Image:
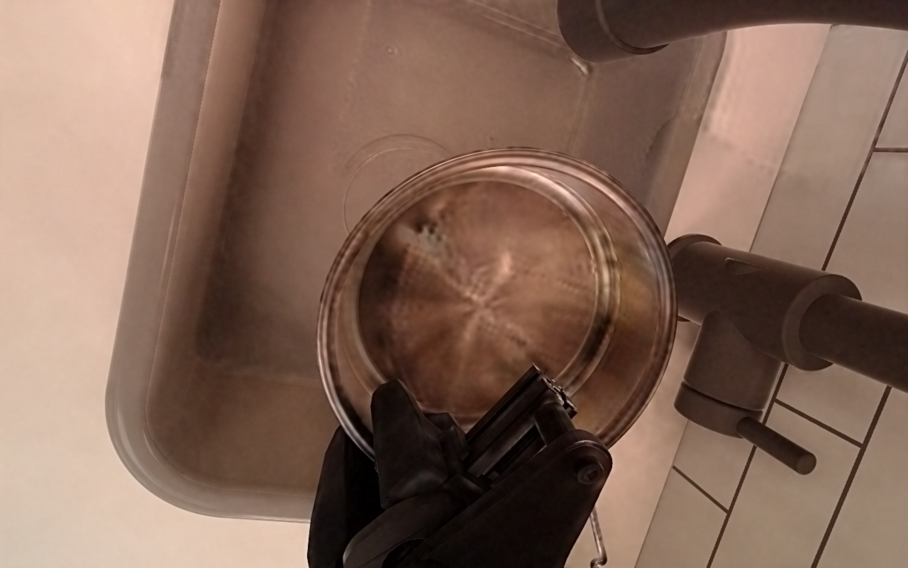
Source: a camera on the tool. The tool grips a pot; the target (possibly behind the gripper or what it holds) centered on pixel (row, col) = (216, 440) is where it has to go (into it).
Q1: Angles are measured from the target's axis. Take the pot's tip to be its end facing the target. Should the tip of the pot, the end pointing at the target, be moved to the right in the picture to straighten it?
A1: No
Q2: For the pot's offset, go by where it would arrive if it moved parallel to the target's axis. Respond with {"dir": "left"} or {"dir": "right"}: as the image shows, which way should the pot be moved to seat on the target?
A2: {"dir": "left"}
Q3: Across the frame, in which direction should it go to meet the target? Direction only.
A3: left
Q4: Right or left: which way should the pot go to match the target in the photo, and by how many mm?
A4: Left, 4.6 mm
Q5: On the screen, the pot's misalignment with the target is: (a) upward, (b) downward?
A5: (b) downward
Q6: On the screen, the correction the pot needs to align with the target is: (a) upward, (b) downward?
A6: (a) upward
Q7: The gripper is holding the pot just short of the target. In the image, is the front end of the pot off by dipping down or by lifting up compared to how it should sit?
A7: up
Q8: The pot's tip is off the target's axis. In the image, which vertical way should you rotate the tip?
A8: Down
